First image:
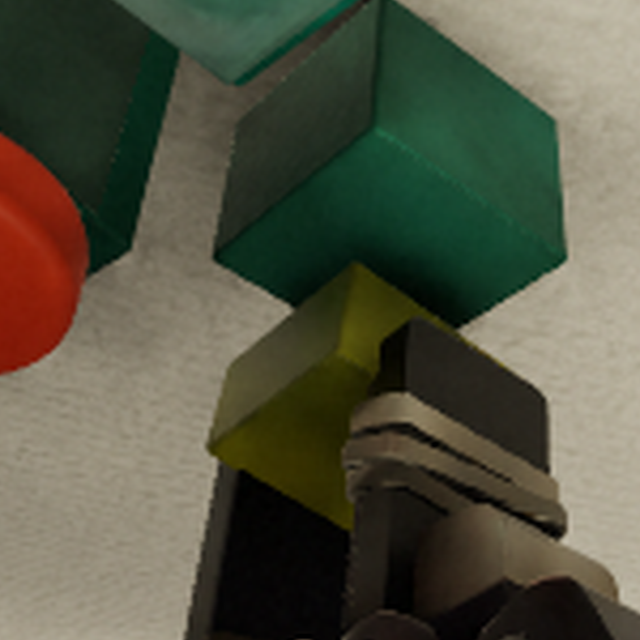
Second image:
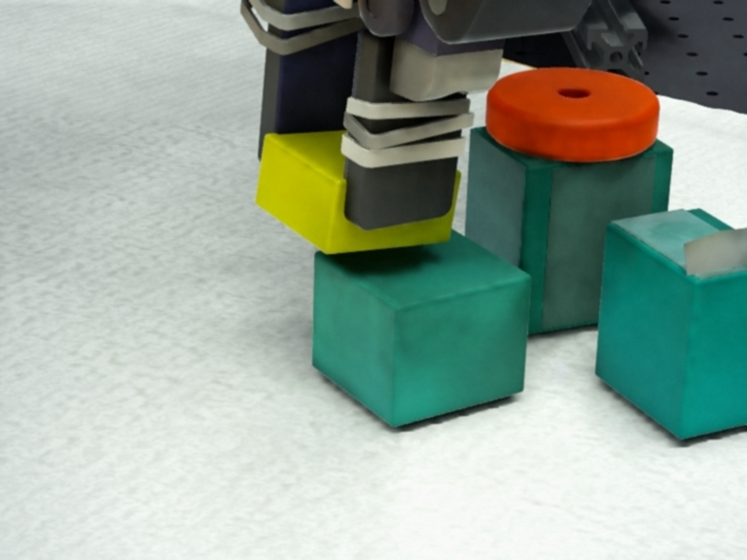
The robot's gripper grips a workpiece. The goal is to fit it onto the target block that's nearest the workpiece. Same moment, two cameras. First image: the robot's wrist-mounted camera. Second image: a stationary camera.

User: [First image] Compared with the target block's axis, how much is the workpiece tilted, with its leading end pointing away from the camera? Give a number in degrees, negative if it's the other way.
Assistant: 6.5
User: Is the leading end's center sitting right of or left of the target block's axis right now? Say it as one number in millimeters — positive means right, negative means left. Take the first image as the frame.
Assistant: 0
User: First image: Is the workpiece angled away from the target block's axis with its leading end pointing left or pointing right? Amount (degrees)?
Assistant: 4.1° right
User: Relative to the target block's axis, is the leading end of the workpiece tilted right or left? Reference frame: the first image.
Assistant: right
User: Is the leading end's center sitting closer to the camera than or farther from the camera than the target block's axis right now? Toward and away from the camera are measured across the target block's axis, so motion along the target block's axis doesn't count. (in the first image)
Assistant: farther
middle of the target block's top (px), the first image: (387, 262)
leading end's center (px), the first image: (379, 373)
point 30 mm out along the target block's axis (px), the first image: (374, 477)
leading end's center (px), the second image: (351, 223)
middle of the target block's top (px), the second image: (421, 262)
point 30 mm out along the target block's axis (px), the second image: (428, 117)
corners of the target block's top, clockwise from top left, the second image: (311, 250), (444, 221), (534, 275), (397, 307)
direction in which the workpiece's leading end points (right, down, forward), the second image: [-0.16, 0.92, 0.37]
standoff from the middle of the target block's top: 6 mm
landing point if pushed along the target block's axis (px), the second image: (350, 251)
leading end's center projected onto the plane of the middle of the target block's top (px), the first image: (381, 337)
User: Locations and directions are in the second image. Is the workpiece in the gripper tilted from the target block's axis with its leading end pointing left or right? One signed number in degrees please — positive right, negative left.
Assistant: -7.4
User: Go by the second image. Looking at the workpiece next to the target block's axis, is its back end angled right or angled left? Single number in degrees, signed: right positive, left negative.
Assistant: 7.4
